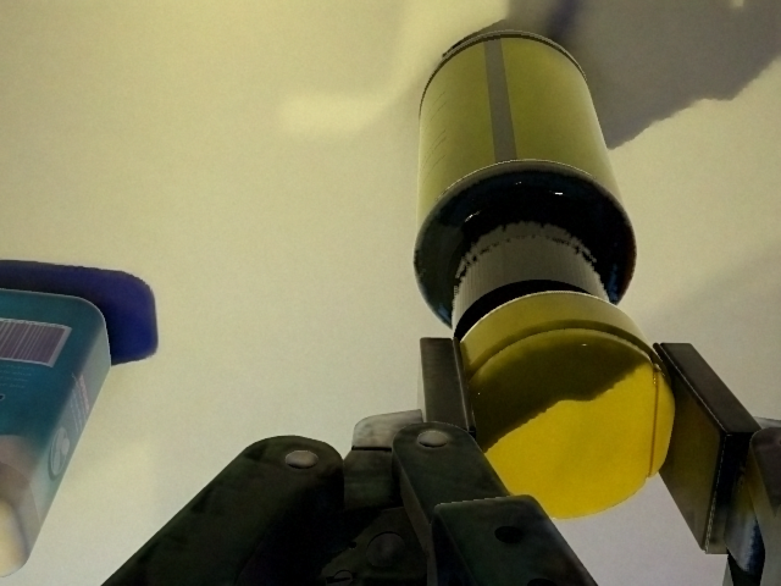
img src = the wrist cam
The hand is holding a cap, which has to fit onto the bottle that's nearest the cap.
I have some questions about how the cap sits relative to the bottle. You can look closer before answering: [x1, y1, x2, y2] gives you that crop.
[370, 220, 670, 520]
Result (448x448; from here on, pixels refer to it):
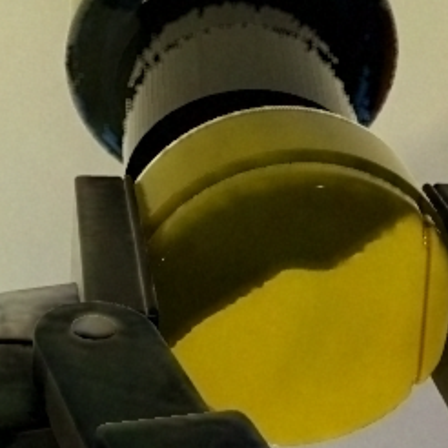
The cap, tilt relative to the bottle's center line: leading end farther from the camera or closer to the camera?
Farther
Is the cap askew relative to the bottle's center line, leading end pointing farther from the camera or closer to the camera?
Farther
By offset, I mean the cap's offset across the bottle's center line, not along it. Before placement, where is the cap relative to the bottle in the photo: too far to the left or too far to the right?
It's too far to the right.
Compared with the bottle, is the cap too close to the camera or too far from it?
Too far
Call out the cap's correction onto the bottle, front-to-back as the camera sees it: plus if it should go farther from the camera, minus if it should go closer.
-2 mm
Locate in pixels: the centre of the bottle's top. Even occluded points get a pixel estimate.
(244, 185)
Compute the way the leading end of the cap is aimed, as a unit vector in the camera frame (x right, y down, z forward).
[-0.02, -0.45, 0.89]
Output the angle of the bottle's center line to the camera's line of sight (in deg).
41°
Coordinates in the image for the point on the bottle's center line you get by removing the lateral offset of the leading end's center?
(251, 236)
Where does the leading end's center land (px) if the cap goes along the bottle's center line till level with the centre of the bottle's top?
(261, 193)
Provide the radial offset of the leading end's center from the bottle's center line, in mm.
3 mm
